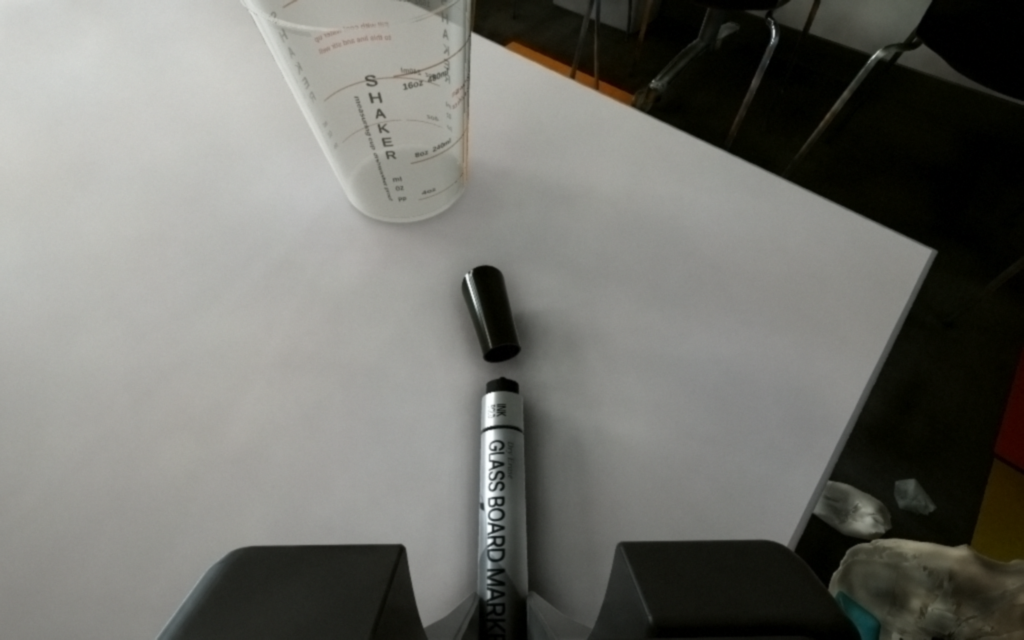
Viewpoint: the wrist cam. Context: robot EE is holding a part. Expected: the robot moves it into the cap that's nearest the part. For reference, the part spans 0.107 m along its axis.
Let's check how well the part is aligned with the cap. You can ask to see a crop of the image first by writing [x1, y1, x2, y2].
[400, 320, 590, 510]
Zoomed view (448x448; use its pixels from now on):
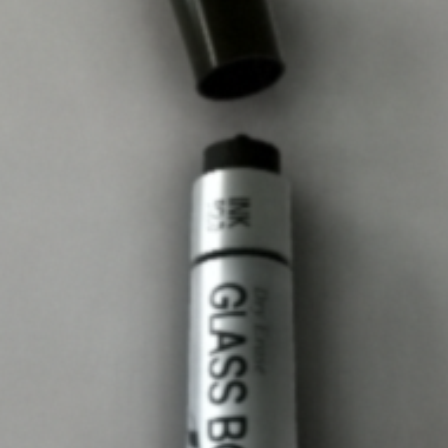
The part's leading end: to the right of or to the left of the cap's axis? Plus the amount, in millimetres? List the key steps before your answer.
Leading end at x=241, y=134, cap at x=241, y=78
Gap along the axis ≈ 9.2 mm
Pushed straight in, it lands at x=229, y=87
Its miss has a component of 14.2 px left
Scale that way ≈ 5.69 px/mm
Offset = 14.2 / 5.69 = 2.5 mm
=> 2.5 mm left
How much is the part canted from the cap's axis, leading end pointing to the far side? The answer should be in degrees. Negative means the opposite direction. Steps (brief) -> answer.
If it were straight, the part would be seen about 67° from end-on
It's seen about 64° from end-on
Its back end leans 67 - 64 = 3° to the near side, so its leading end points to the far side
=> 3
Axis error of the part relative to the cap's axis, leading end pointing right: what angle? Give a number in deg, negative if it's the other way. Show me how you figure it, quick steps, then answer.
Leading end at x=241, y=134
30 mm back along its center line: x=241, y=308
If it were straight, that would be at x=287, y=304
The difference has a component of 44.4 px left
At about 6.36 px/mm, that's 44.4 / 6.36 = 7.0 mm
Its back end leans asin(7.0 / 30) = 13° that way, so its leading end points right
=> 13
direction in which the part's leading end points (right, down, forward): [-0.01, -0.84, 0.54]
